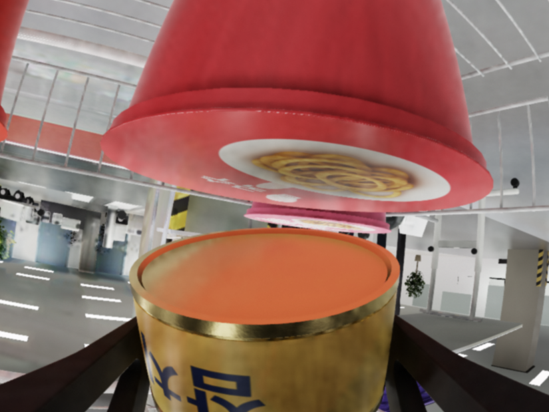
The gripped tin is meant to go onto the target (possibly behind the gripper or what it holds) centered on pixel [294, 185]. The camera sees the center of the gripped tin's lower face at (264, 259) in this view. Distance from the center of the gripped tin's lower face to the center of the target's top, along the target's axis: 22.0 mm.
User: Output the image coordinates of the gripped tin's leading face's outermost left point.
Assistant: (140, 256)
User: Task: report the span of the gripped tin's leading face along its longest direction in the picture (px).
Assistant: 271
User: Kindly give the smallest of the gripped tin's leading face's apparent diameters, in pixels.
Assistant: 96
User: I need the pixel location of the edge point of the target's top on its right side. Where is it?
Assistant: (464, 207)
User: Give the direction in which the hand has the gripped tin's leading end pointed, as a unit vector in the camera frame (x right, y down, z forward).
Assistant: [-0.02, -0.99, -0.15]
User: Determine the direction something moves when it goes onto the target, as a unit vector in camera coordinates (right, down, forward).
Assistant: [0.12, -0.98, 0.15]
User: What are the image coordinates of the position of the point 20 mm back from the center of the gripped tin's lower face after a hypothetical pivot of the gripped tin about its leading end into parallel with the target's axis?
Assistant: (255, 328)
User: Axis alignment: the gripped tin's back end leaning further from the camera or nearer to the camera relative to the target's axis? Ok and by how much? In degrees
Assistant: 17 degrees further
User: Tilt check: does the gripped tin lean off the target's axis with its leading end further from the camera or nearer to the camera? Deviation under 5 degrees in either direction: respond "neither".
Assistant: nearer
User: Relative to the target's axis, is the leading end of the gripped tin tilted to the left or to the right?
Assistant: left
